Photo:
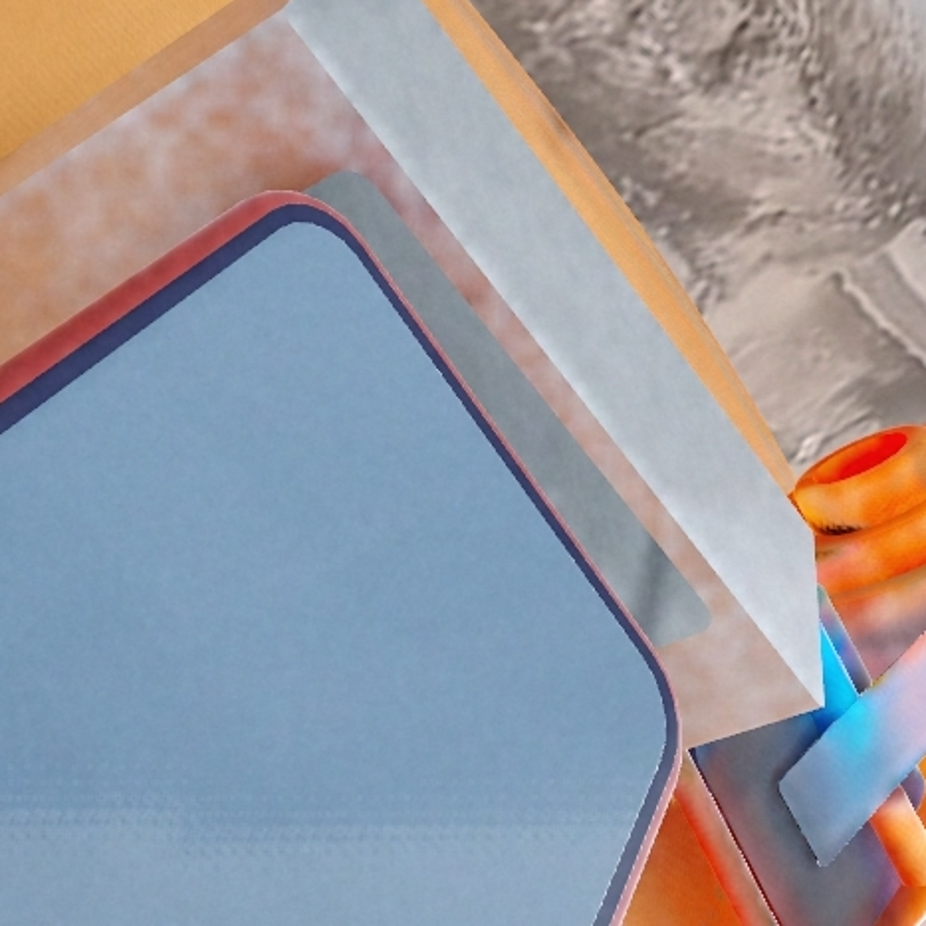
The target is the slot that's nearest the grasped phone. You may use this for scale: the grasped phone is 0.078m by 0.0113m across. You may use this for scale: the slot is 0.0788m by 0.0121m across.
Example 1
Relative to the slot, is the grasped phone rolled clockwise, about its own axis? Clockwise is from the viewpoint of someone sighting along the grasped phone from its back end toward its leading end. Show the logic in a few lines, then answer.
Across its leading end, its midline runs from (312, 215) to (648, 686)
Matched to the slot, that would run from (329, 205) to (627, 691)
So it's rolled about 5° counterclockwise
Answer: No

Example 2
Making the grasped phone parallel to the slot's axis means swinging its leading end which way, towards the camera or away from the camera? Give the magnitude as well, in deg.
2° towards

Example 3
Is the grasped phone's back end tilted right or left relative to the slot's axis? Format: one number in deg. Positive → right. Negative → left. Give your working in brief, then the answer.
Leading end at (482, 454)
50 mm back along its center line: (231, 782)
If it were straight, that would be at (378, 860)
The difference has a component of 161.7 px left
At about 12.22 px/mm, that's 161.7 / 12.22 = 13.2 mm
Its back end leans asin(13.2 / 50) = 15° that way, so its leading end points right
Answer: -15

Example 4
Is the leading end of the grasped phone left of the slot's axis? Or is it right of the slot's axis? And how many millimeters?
2.6 mm left

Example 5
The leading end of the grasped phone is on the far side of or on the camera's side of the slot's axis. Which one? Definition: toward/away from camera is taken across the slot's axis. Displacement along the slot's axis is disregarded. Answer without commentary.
Camera's side

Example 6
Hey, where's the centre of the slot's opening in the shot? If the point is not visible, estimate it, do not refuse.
(511, 428)

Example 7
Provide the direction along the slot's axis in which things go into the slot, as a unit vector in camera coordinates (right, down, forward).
[0.18, -0.47, 0.86]

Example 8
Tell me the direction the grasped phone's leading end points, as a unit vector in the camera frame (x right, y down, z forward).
[0.42, -0.36, 0.83]

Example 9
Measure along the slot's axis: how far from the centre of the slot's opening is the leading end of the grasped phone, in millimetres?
11.0 mm

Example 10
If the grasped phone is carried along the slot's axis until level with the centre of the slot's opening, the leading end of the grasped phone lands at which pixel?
(497, 394)
